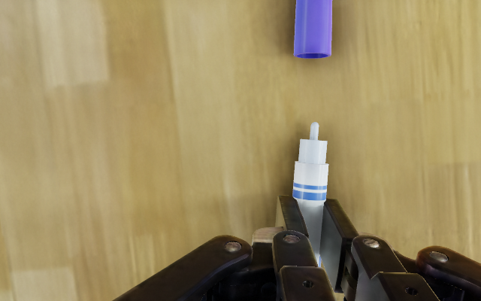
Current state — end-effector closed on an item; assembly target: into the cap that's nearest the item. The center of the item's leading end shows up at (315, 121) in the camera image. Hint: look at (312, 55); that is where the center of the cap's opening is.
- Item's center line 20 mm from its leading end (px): (311, 168)
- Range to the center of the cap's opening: 16.5 cm
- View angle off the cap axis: 80.9°
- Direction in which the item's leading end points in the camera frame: [0.07, -1.00, -0.05]
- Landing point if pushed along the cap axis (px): (317, 57)
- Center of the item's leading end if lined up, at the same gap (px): (309, 121)

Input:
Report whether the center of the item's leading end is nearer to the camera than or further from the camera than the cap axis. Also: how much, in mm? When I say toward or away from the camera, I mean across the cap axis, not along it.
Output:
Unclear from this view: somewhere between 5.0 mm nearer and 6.0 mm further. A closer look or another angle would help.

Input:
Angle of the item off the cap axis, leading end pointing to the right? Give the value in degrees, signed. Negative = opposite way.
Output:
2.5

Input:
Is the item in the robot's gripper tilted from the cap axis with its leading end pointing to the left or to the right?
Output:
Right
